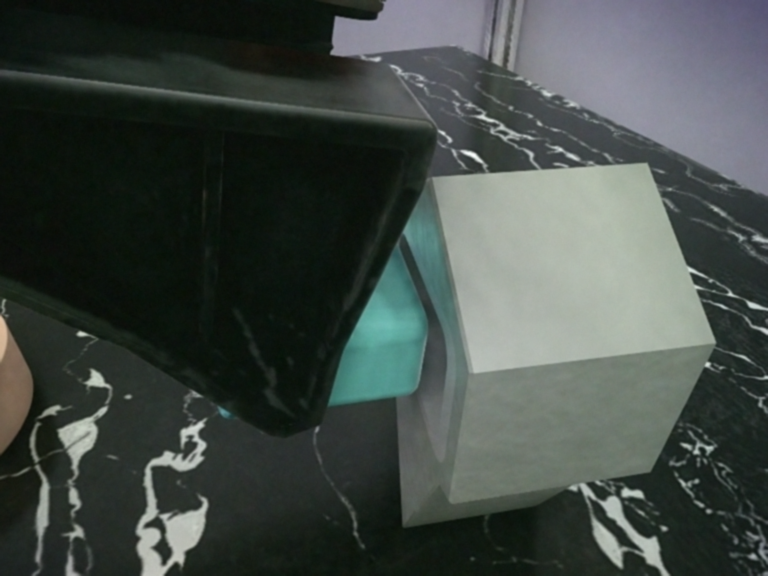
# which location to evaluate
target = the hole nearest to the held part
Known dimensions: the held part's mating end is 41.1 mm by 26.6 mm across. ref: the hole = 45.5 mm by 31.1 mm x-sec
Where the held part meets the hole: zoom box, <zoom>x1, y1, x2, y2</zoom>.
<zoom>220, 140, 610, 530</zoom>
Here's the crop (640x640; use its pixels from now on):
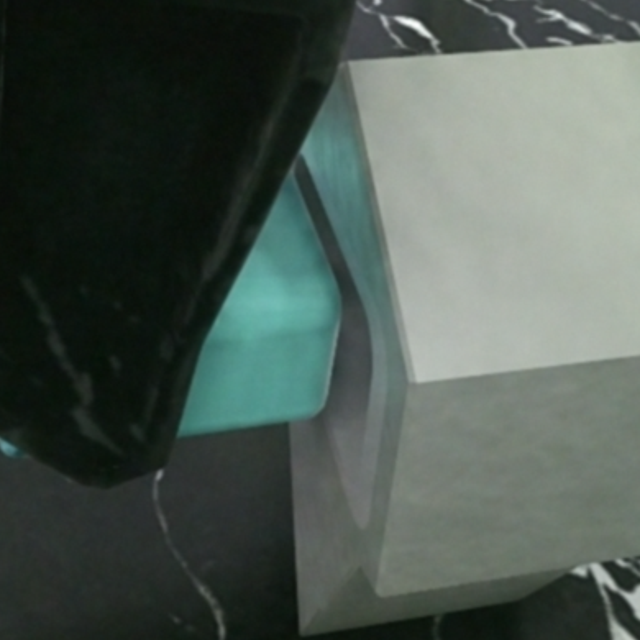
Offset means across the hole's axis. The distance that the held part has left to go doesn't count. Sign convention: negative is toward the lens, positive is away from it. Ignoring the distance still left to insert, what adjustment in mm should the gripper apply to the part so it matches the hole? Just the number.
-4.4
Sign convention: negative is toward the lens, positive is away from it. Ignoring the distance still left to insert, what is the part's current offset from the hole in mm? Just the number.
4.4
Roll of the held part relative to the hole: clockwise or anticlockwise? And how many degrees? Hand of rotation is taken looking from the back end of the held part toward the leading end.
clockwise, 2°
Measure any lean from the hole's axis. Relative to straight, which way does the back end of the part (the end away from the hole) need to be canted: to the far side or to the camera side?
Far side
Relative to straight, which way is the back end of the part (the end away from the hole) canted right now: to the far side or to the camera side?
Camera side
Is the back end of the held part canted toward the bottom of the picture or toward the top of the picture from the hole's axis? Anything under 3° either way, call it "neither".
neither
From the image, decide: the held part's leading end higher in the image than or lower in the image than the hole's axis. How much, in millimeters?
higher, 6.0 mm
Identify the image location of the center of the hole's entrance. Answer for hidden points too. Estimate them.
(324, 309)
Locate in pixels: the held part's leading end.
(304, 271)
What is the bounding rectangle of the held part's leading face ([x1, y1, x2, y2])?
[270, 132, 350, 424]
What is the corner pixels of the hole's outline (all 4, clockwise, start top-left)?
(295, 137), (376, 338), (356, 504), (289, 291)
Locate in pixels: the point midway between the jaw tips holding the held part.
(42, 344)
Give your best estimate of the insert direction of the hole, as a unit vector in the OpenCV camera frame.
[0.98, -0.10, 0.16]
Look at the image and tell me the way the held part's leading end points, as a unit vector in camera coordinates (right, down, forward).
[0.97, -0.08, 0.21]
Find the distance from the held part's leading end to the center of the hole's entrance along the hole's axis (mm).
1.5 mm
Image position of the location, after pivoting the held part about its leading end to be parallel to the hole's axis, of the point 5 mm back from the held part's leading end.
(271, 274)
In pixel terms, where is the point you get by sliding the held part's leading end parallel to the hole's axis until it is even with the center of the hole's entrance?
(313, 270)
